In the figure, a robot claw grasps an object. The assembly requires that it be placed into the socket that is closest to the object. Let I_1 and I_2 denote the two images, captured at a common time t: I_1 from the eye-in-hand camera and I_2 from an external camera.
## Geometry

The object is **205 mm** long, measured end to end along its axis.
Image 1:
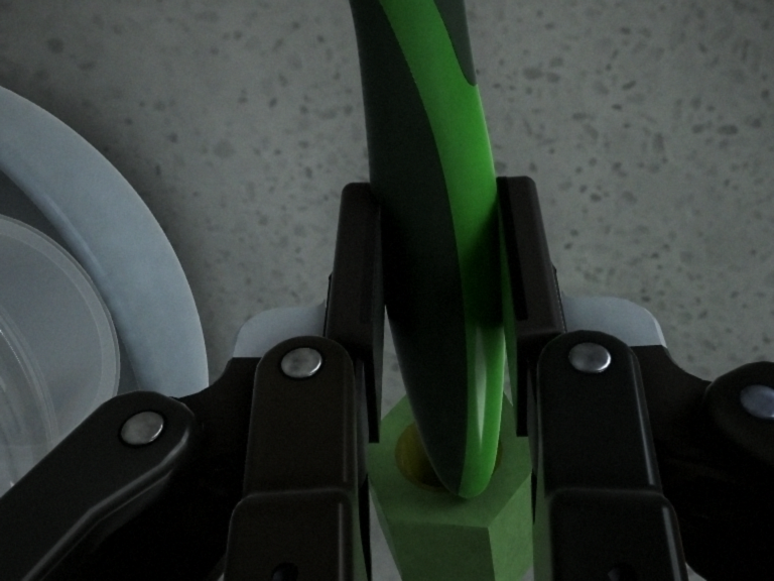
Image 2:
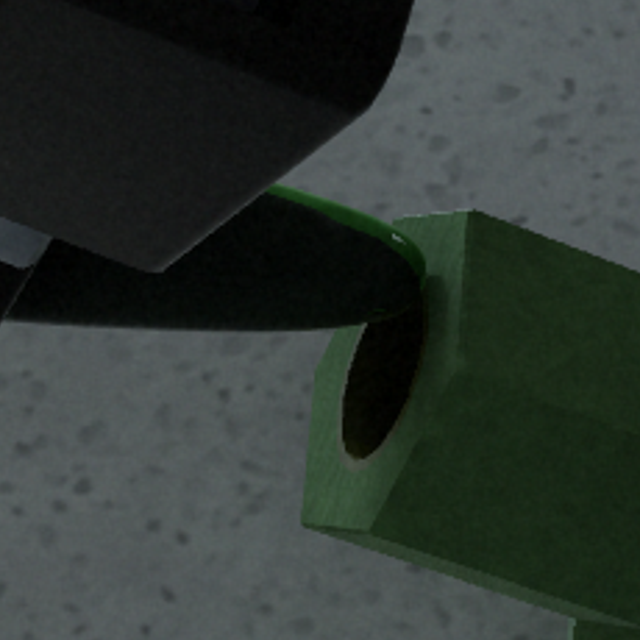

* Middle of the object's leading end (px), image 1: [469, 492]
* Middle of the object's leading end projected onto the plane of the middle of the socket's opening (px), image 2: [431, 279]
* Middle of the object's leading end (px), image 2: [426, 277]
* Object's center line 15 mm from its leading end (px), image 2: [276, 257]
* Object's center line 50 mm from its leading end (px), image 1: [437, 258]
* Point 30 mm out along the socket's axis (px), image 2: [108, 272]
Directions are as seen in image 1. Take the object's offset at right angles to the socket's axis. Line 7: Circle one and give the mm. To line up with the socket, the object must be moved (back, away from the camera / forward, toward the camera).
Back, away from the camera, 11 mm
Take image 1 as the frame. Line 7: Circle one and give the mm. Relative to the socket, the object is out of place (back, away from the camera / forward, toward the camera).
Forward, toward the camera, 11 mm
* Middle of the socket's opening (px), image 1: [448, 450]
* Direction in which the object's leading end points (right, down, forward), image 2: [0.98, 0.12, 0.17]
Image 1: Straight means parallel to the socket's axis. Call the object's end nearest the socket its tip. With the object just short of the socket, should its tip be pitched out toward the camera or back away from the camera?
Back away from the camera
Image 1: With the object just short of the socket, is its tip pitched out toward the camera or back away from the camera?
Out toward the camera
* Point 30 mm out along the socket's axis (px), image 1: [430, 352]
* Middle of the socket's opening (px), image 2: [382, 369]
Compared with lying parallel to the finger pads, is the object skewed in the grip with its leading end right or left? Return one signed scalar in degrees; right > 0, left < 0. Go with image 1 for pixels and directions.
+4
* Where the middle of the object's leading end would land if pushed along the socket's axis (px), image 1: [469, 493]
